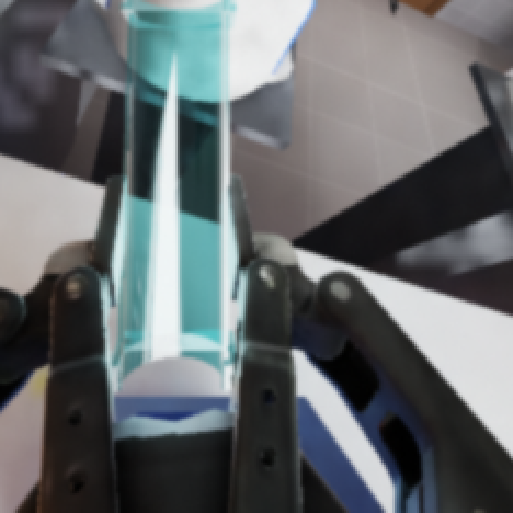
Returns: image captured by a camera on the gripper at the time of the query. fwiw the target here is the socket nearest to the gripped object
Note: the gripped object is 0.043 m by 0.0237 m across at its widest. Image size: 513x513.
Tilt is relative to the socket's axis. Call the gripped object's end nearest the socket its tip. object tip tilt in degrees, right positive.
11
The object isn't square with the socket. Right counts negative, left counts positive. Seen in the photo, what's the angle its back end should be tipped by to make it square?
-11°
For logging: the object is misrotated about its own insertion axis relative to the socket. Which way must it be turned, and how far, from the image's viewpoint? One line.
counterclockwise 16 degrees
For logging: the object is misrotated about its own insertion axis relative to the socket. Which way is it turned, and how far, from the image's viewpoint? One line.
clockwise 16 degrees
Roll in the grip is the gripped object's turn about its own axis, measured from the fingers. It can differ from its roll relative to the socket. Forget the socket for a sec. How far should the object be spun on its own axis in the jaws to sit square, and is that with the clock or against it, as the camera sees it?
6 degrees against the clock
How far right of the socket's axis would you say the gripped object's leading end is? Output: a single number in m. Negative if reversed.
-0.0153
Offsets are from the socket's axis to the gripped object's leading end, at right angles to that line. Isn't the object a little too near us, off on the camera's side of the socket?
No
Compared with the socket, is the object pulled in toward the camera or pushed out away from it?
Pushed out
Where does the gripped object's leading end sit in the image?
(175, 369)
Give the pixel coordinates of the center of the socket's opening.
(205, 442)
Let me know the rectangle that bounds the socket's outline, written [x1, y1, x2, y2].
[134, 411, 284, 484]
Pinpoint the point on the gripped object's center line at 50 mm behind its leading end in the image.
(177, 223)
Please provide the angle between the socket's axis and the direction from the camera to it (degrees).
54°
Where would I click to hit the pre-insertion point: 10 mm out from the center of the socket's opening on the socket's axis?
(211, 411)
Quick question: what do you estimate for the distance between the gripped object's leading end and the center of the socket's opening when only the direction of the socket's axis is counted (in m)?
0.0189 m
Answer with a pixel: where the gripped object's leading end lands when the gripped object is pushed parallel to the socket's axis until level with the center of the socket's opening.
(163, 426)
